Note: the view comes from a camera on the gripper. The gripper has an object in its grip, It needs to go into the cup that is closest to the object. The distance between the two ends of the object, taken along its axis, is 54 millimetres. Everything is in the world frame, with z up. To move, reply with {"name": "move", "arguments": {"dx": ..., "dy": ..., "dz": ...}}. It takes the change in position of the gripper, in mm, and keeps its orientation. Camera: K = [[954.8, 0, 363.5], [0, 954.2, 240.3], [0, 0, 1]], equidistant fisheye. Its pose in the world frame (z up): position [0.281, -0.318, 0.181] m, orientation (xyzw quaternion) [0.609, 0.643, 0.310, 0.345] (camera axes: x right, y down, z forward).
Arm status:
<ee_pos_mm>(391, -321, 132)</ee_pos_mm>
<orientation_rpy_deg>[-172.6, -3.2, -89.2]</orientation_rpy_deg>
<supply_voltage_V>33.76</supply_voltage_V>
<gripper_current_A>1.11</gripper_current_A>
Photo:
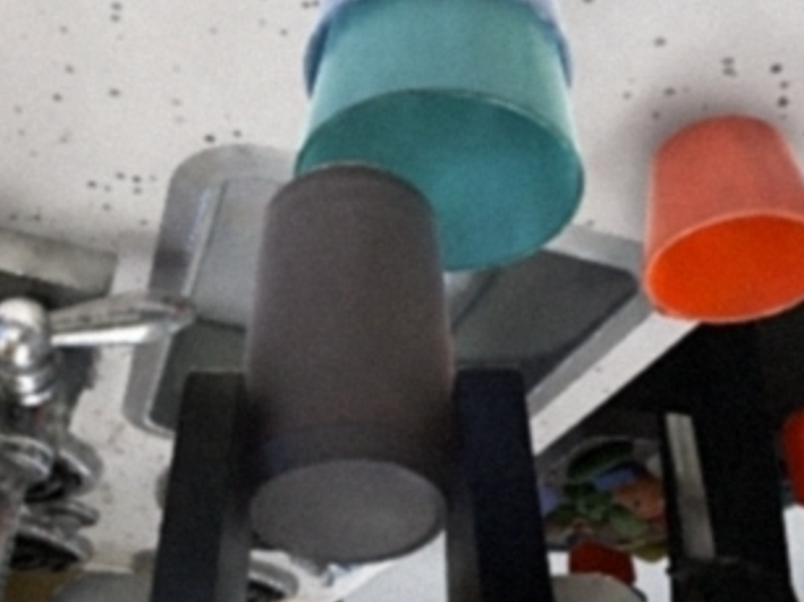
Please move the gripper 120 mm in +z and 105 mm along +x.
{"name": "move", "arguments": {"dx": 105, "dy": 0, "dz": 120}}
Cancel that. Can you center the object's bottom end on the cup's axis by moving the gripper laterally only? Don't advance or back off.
{"name": "move", "arguments": {"dx": 3, "dy": 14, "dz": 0}}
